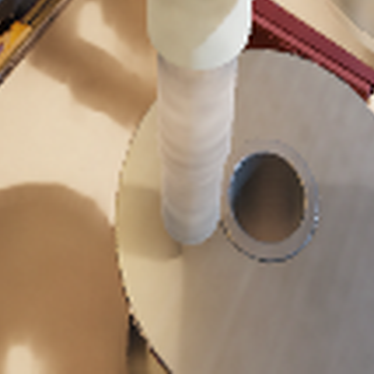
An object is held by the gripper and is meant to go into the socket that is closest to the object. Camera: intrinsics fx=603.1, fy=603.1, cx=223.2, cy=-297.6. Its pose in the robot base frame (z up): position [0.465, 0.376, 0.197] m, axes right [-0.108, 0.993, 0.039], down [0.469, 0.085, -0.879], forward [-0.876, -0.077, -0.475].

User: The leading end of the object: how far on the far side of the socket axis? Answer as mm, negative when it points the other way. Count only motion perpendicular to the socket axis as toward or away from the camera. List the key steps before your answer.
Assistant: Leading end at [190, 214], socket at [267, 194]
Gap along the axis ≈ 3.5 mm
Pushed straight in, it lands at [190, 223]
Its miss has a component of 40.7 px toward the camera
Scale that way ≈ 6.71 px/mm
Offset = 40.7 / 6.71 = 6.1 mm
So: -6.1

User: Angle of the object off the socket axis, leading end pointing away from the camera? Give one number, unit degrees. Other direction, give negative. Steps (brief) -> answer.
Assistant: If it were straight, the object would be seen about 21° from end-on
It's seen about 29° from end-on
Its rear end leans 29 - 21 = 8° away from the camera, so its leading end points toward the camera
So: -8

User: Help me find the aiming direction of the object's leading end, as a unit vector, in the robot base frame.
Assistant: [0.13, 0.01, -0.99]

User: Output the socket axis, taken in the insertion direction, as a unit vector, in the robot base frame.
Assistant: [0.00, 0.00, -1.00]

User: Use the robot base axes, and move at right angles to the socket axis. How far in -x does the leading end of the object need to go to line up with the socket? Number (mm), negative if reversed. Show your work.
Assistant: Move right ≈ 13.3 mm, along [0.01, 1.00, 0.00]
Move away from the camera ≈ 6.1 mm, along [-1.00, 0.01, 0.00]
x: 13.3 × 0.01 + 6.1 × -1.0 = -6.0 mm
So: +6.0
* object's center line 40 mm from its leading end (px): [197, 47]
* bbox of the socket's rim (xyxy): [229, 152, 304, 242]
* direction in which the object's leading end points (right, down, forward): [-0.05, 0.93, 0.36]
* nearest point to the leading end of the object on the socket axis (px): [268, 185]
